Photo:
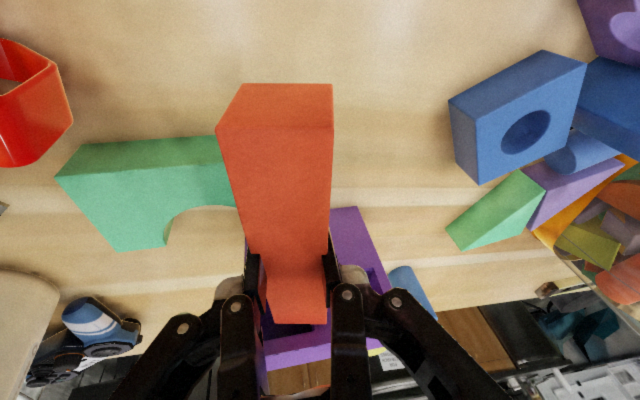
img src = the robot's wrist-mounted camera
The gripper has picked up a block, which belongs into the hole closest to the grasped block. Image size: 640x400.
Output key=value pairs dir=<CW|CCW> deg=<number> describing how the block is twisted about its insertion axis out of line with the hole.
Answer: dir=CW deg=12
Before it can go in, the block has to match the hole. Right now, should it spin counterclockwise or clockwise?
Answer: counterclockwise
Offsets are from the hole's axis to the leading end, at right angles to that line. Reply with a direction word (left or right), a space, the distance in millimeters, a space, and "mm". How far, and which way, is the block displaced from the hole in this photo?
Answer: right 14.5 mm
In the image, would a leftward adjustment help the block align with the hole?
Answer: Yes
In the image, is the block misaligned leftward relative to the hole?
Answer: No
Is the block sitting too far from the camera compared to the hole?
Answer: Yes
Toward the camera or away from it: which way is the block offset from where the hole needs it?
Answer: Away
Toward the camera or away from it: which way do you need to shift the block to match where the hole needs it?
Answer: Toward
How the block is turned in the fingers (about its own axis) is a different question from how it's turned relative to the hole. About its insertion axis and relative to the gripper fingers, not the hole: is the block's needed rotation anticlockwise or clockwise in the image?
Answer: anticlockwise
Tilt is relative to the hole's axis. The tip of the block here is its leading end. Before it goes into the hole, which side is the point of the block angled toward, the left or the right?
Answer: It's angled toward the right.
